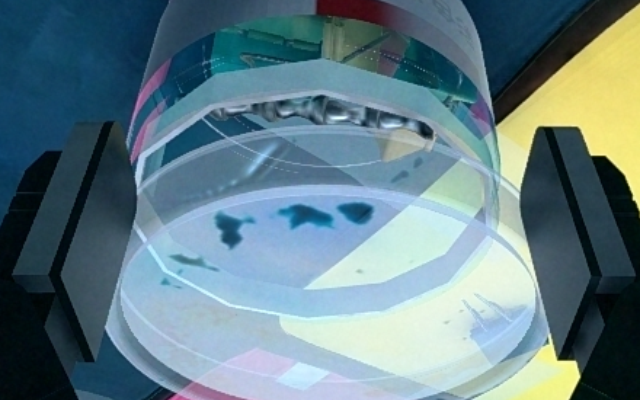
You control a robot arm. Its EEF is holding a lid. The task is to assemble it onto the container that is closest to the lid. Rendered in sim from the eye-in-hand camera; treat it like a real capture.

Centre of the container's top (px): [314, 226]
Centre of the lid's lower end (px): [331, 282]
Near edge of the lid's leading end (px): [339, 124]
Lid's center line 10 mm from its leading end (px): [330, 318]
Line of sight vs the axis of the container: 52.3°
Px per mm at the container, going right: 3.8
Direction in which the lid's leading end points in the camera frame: [-0.01, -0.75, 0.66]
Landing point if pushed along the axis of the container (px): [332, 216]
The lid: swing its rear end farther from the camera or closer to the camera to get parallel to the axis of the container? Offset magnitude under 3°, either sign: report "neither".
neither
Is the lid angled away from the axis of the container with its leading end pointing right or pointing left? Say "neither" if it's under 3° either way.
neither
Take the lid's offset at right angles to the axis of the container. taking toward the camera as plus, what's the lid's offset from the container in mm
+5 mm
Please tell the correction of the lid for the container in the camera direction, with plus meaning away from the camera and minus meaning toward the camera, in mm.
+5 mm
